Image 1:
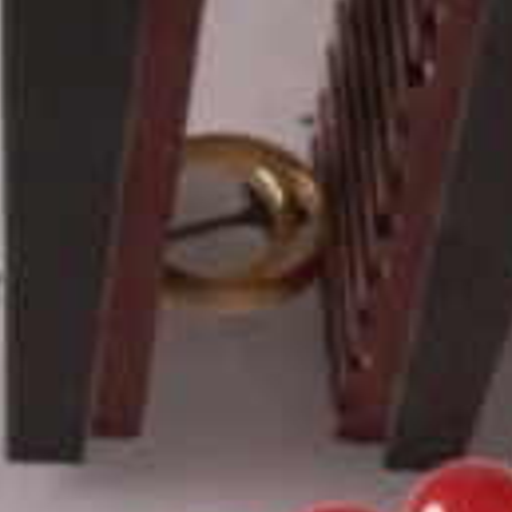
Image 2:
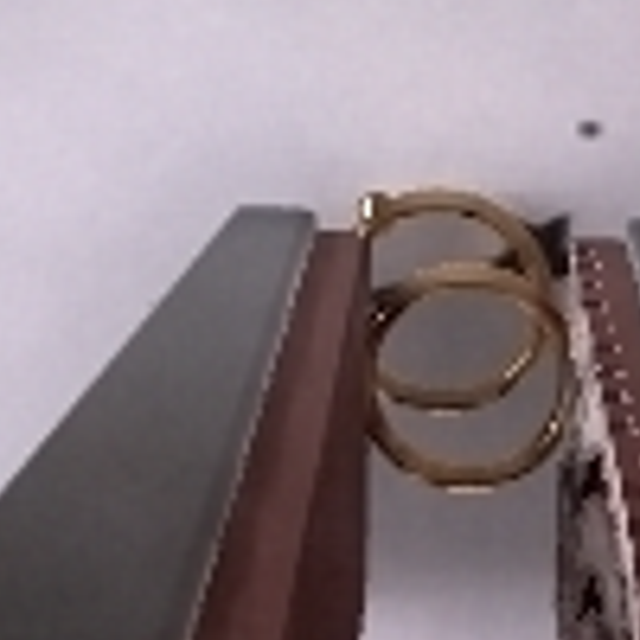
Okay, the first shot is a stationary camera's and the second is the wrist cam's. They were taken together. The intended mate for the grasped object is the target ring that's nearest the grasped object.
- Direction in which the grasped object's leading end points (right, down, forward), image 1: [-0.06, 0.66, 0.75]
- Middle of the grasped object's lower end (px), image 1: (231, 233)
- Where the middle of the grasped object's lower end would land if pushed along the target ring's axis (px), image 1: (230, 249)
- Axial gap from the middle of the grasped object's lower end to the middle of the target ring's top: 1.6 mm
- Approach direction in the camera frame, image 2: [0.05, -0.39, 0.92]
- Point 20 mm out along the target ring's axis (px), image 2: (401, 395)
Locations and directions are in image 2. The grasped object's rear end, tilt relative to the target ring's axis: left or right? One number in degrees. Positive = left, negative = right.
-4
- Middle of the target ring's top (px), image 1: (188, 205)
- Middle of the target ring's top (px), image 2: (434, 300)
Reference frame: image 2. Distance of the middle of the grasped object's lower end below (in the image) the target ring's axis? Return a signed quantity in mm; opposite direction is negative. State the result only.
+3.5
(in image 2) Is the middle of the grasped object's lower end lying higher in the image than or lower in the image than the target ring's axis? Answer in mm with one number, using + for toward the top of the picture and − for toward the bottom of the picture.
-3.5
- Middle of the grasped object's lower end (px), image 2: (473, 370)
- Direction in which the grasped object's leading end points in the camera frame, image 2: [-0.02, -0.40, 0.92]
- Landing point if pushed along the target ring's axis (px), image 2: (475, 363)
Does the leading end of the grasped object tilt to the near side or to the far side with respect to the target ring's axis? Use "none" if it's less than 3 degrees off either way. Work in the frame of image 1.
none
